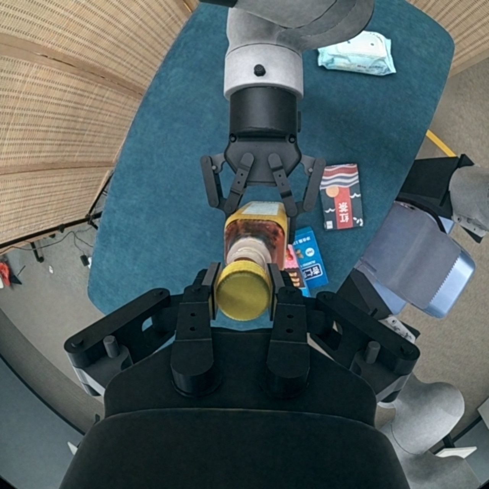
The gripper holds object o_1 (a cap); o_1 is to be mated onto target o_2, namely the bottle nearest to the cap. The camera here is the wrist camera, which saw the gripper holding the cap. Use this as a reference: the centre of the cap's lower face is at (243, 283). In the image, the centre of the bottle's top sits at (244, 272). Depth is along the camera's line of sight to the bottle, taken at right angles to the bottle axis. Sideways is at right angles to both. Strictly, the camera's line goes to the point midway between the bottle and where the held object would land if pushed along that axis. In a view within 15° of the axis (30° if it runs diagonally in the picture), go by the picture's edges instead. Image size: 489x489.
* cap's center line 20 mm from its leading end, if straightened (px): (237, 298)
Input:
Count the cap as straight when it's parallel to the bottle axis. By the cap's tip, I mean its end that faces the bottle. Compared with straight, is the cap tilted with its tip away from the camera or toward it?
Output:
It's tilted with its tip away from the camera.
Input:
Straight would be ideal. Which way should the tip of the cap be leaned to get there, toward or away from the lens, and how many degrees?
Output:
Toward the lens, 5°
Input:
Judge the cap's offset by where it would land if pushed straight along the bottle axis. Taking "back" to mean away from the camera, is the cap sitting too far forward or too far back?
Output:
too far back
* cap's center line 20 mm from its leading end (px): (243, 297)
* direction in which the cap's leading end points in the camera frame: [0.01, -0.23, 0.97]
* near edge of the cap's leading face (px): (252, 261)
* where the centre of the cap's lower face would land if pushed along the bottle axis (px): (246, 275)
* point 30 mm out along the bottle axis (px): (235, 292)
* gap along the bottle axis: 0.013 m
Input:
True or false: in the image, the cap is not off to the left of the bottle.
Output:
True
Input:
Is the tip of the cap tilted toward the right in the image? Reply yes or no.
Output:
no
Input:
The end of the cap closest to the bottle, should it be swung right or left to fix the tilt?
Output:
It should be swung right.
